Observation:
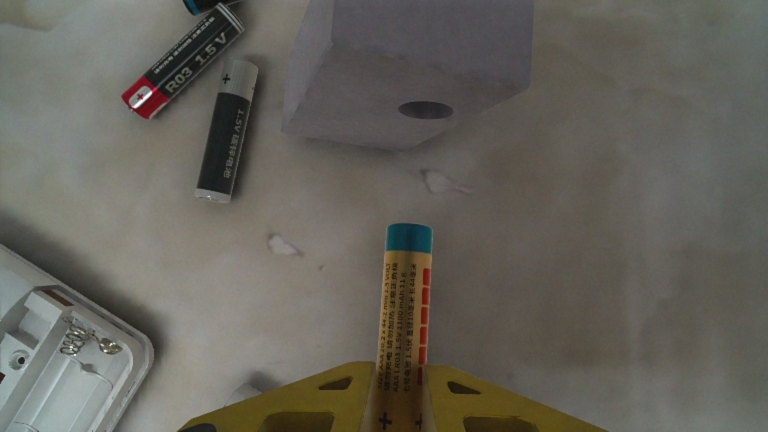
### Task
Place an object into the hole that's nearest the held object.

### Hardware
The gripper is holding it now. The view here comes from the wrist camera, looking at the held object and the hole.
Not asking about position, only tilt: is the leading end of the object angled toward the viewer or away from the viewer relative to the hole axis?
Away
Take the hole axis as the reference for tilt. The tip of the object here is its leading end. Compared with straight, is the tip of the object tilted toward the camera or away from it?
The tip is tilted 6.0° away from the camera.
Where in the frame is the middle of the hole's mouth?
(425, 110)
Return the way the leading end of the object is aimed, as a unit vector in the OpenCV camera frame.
[0.07, -0.98, 0.19]
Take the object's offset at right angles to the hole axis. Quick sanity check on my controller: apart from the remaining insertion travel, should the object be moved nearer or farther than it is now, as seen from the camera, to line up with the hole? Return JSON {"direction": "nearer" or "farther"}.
{"direction": "nearer"}
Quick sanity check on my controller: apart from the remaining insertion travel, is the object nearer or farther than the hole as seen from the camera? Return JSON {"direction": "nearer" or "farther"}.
{"direction": "farther"}
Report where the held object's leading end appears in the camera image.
(409, 225)
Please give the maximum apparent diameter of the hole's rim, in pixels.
56 px
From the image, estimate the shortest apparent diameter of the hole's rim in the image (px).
18 px
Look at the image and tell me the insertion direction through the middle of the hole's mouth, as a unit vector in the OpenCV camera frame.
[0.07, -0.99, 0.09]
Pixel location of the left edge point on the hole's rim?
(397, 109)
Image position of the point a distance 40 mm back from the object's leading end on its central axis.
(398, 421)
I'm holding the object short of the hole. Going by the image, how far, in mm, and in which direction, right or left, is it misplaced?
1.7 mm, left
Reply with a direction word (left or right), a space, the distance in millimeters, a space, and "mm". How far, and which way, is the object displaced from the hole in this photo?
left 1.7 mm
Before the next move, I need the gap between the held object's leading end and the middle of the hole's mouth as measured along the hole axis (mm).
25.0 mm
